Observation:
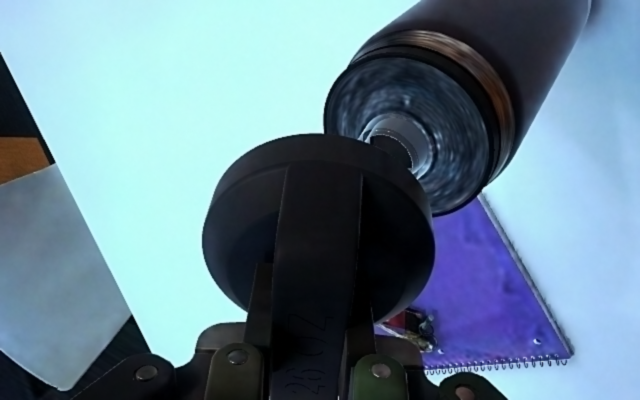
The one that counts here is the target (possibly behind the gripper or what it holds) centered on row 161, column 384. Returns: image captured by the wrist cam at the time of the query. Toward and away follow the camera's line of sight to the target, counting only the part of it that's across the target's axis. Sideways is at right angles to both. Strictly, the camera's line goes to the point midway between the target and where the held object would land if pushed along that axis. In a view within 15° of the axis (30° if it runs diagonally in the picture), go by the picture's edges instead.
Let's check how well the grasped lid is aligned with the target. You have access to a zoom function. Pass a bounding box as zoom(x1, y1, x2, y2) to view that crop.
zoom(120, 30, 490, 400)
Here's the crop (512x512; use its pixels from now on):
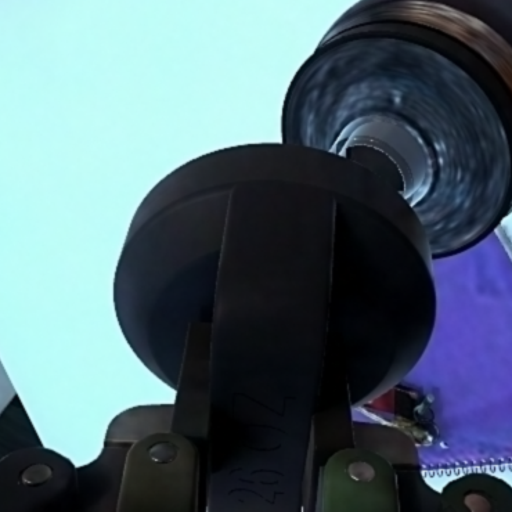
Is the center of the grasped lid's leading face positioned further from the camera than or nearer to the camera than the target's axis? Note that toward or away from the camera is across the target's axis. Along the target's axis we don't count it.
further
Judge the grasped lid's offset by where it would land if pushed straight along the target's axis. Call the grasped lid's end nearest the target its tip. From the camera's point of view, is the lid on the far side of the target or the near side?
The far side
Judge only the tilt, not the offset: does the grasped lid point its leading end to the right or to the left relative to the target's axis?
left
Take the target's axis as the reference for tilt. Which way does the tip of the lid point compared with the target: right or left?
Left
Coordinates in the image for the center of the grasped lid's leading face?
(277, 272)
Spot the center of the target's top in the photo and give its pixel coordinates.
(366, 181)
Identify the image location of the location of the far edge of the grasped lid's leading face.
(212, 361)
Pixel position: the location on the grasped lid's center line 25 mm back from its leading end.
(269, 346)
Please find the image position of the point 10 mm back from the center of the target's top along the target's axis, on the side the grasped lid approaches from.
(351, 198)
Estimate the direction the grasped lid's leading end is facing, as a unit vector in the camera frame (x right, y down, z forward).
[0.07, -0.62, 0.78]
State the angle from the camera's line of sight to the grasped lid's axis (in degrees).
41
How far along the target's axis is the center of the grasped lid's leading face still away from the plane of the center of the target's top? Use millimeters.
47 mm
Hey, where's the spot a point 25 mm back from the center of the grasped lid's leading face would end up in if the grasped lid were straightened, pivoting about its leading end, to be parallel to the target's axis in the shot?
(223, 333)
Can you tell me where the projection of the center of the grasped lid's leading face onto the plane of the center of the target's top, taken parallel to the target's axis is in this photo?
(357, 183)
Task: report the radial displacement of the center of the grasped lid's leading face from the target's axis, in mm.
3
